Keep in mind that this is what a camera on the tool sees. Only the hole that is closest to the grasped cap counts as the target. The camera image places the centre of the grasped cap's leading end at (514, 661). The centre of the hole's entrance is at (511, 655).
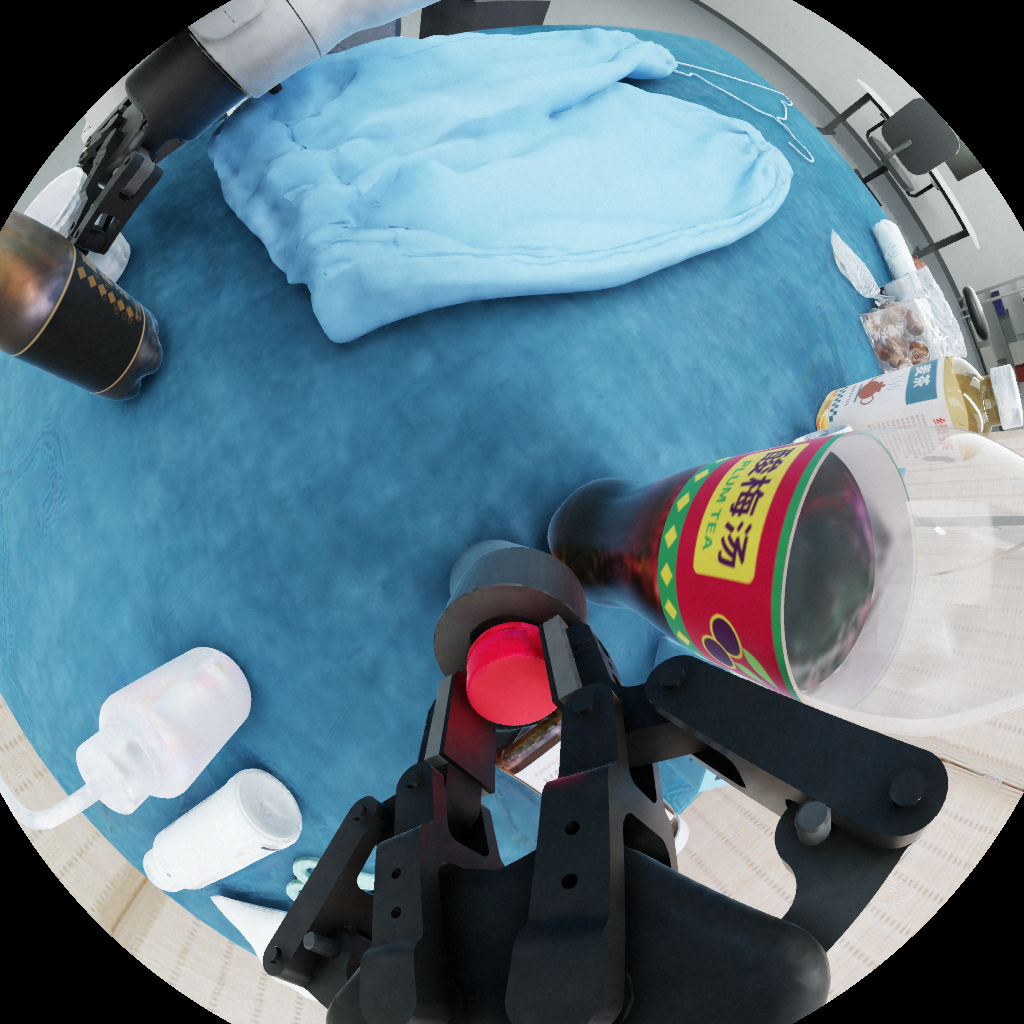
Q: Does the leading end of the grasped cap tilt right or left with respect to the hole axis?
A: Left

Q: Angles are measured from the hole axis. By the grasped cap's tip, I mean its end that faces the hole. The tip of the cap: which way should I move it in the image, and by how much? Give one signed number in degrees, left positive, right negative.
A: -9°

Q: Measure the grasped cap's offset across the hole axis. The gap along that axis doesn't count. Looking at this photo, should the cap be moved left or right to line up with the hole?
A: It should be moved left.

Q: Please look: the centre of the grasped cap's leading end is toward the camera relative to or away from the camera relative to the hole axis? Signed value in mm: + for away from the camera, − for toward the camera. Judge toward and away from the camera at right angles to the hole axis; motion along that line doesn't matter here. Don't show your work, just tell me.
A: 0
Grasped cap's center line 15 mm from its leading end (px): (517, 690)
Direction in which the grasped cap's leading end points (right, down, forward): [-0.05, -0.27, 0.96]
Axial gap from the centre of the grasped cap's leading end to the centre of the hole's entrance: 3 mm
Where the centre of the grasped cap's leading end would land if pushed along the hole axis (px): (515, 655)
